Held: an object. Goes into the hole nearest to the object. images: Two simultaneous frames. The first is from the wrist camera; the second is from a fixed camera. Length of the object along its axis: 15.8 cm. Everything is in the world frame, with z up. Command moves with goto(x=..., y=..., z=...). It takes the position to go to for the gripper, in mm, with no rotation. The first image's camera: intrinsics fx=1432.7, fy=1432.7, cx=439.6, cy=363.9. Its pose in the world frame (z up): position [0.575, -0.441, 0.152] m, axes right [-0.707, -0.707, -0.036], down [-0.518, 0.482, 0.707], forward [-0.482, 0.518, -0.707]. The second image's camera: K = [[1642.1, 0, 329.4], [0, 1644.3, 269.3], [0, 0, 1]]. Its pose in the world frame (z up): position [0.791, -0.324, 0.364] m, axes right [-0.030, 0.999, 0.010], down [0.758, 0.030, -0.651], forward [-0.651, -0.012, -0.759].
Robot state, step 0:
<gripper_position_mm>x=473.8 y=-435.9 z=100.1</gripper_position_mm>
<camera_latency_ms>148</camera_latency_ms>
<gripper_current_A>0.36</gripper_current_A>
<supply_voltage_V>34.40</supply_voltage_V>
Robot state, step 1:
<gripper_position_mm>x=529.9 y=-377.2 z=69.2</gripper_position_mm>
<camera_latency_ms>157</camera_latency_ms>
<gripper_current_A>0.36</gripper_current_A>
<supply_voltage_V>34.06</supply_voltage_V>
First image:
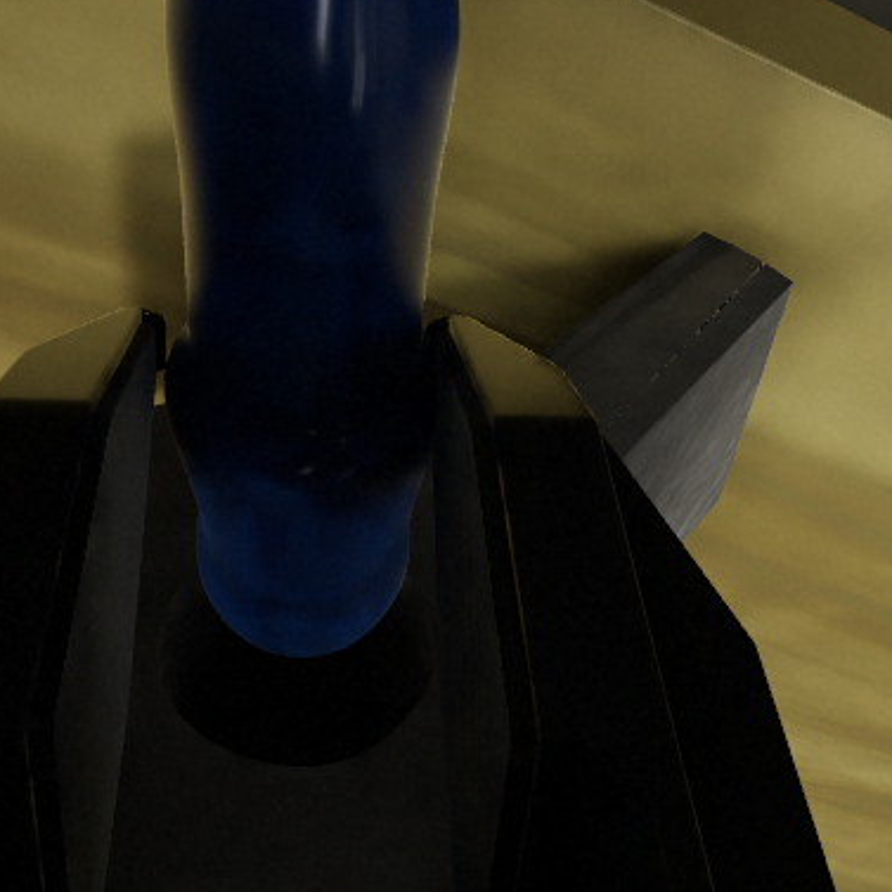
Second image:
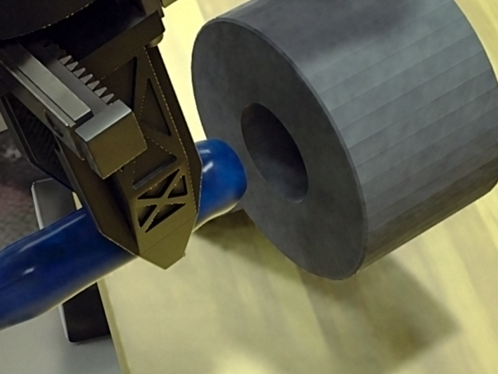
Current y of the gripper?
-377.2 mm
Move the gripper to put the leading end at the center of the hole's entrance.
goto(x=522.2, y=-367.2, z=65.9)
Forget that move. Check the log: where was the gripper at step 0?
x=473.8 y=-435.9 z=100.1
